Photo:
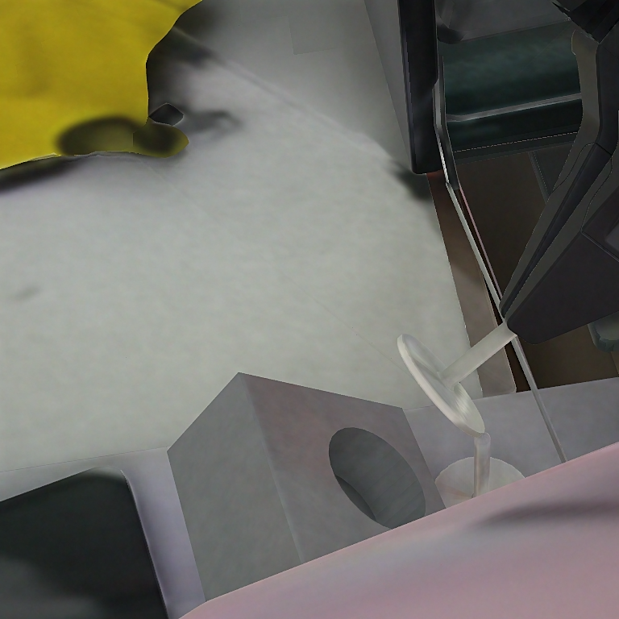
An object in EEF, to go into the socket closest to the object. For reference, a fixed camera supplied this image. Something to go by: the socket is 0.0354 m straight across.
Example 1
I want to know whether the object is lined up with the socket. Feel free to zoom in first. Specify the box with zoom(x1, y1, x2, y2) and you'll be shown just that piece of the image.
zoom(250, 260, 560, 570)
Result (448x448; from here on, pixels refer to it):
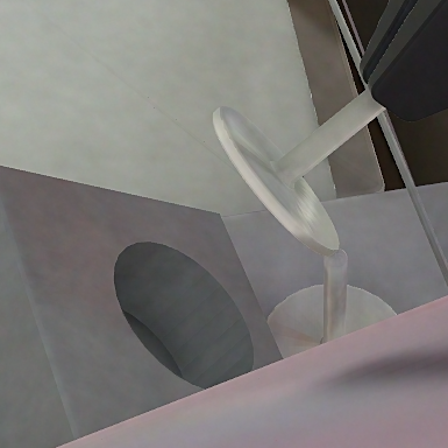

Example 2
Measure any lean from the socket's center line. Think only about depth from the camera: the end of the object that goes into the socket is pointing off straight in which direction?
Toward the camera

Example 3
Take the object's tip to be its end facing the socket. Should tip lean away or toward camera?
away
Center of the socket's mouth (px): [185, 314]
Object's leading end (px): [271, 183]
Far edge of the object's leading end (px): [284, 171]
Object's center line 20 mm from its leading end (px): [353, 117]
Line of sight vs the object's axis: 78 degrees
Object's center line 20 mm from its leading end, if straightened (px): [341, 117]
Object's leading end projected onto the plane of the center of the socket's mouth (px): [161, 286]
